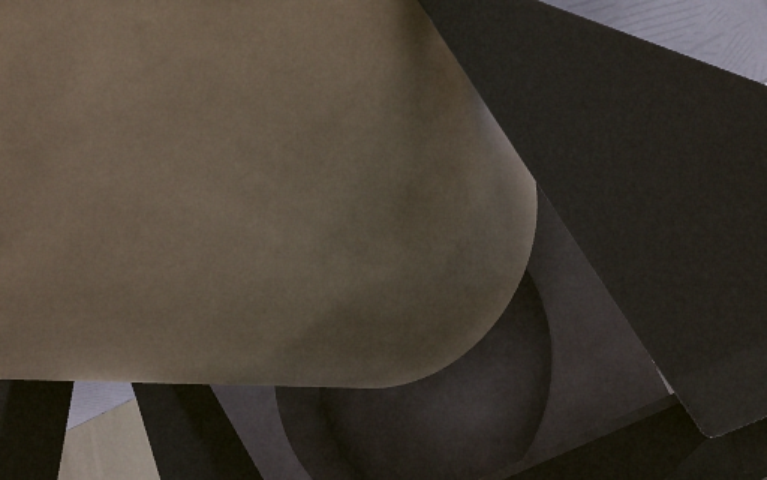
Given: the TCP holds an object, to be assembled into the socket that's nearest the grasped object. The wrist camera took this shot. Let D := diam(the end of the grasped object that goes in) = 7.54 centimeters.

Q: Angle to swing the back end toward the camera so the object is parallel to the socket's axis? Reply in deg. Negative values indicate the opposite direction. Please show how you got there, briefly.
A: If it were straight, the object would be seen about 35° from end-on
It's seen about 35° from end-on
Its back end leans 35 - 35 = 0°
Answer: 0

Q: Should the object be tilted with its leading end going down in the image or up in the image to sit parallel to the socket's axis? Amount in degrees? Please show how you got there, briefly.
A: Leading end at [378, 223]
50 mm back along its center line: [223, 140]
If it were straight, that would be at [222, 139]
The difference has a component of 0.9 px down in the image
At about 6.13 px/mm, that's 0.9 / 6.13 = 0.1 mm
Its back end leans asin(0.1 / 50) = 0° that way
Answer: 0°

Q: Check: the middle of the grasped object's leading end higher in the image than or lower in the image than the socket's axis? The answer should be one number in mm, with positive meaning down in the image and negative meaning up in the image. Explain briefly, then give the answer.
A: Leading end at [378, 223], socket at [395, 354]
Gap along the axis ≈ 17.4 mm
Pushed straight in, it lands at [413, 241]
Its miss has a component of 112.3 px up in the image
Scale that way ≈ 3.99 px/mm
Offset = 112.3 / 3.99 = 28.1 mm
Answer: -28.1
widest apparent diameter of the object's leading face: 324 px
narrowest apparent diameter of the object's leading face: 267 px
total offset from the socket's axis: 28.7 mm
